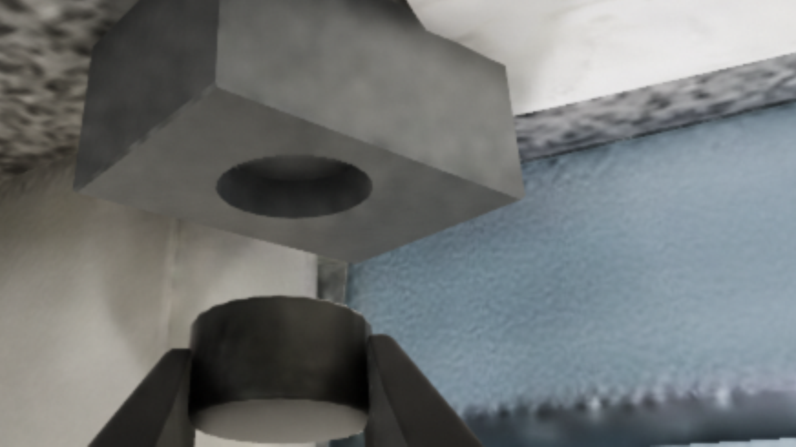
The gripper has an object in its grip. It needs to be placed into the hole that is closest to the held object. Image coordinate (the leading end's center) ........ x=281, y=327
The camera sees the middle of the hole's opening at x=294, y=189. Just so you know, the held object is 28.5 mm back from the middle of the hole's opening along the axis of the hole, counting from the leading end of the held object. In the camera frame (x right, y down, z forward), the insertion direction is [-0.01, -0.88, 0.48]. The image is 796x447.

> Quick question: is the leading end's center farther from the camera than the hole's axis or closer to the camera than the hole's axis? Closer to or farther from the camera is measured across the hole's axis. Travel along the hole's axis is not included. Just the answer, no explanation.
Closer

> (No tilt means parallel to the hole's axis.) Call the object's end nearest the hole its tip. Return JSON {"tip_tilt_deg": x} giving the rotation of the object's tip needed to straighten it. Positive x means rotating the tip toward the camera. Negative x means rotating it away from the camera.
{"tip_tilt_deg": 5}

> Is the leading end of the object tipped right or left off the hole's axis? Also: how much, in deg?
0 deg
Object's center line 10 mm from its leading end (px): x=280, y=400
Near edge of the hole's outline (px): x=295, y=154
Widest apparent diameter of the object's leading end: 182 px
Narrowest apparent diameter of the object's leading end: 64 px
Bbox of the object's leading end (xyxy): [190, 292, 372, 356]
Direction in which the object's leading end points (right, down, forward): [0.00, -0.83, 0.56]
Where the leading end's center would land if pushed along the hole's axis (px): x=282, y=146
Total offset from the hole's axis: 16.8 mm
